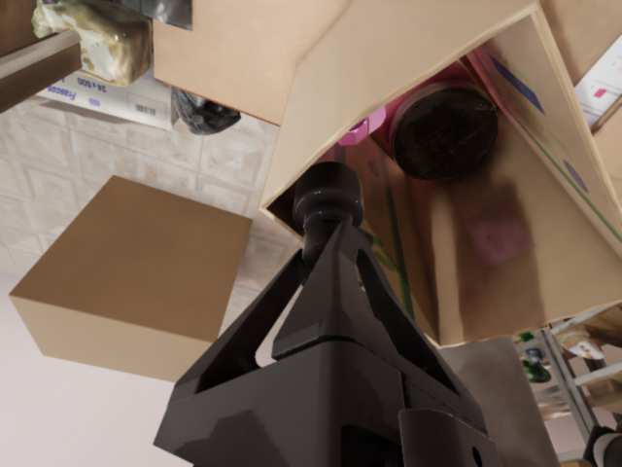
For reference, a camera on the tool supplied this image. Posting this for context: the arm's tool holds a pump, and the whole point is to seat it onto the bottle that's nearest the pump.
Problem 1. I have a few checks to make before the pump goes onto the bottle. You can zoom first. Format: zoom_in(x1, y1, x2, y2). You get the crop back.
zoom_in(210, 80, 440, 310)
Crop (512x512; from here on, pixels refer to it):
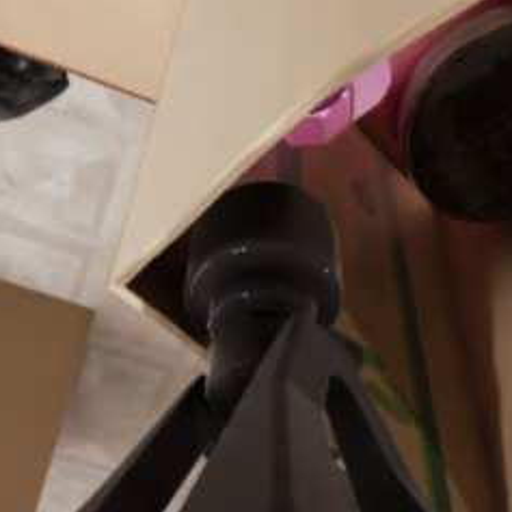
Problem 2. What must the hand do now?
Move the pump 10.2 mm to the right and 1.6 mm nearer to the camera. Then push it straight on.
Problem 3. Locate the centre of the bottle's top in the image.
(307, 108)
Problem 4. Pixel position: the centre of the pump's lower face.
(265, 243)
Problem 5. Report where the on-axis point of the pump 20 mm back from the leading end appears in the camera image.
(262, 298)
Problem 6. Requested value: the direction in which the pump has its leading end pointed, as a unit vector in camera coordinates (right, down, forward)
[0.06, -0.71, 0.70]
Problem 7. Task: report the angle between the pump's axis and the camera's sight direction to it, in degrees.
37
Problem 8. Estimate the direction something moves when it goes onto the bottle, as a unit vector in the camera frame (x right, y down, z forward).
[0.08, -0.71, 0.70]
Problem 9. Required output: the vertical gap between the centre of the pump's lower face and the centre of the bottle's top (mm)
65.5
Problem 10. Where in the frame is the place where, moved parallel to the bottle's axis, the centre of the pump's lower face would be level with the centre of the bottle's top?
(274, 113)
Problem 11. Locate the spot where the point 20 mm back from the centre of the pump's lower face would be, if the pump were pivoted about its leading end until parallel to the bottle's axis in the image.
(261, 298)
